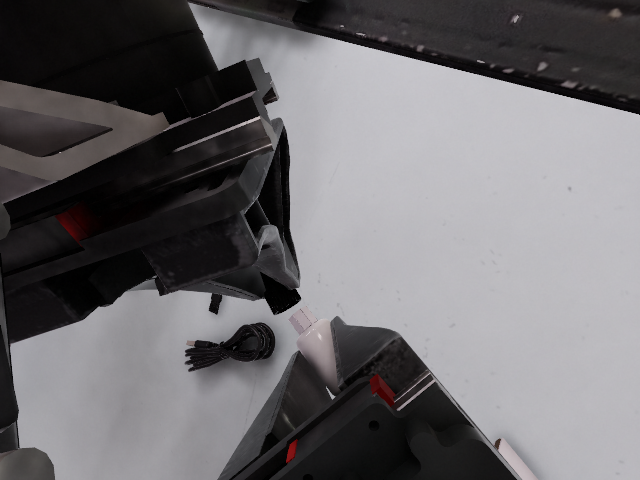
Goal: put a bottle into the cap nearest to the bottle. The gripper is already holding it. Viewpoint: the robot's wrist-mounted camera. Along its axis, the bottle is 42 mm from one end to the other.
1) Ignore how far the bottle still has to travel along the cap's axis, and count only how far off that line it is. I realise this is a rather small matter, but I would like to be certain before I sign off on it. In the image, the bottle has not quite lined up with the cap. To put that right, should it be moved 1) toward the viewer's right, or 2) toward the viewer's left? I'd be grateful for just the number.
2

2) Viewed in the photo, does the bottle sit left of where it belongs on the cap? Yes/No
No

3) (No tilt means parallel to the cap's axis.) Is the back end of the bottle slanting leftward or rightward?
It slants rightward.

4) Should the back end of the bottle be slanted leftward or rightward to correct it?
It should be slanted leftward.

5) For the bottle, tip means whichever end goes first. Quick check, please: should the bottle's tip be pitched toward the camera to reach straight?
Yes

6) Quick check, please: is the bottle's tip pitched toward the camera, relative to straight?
No
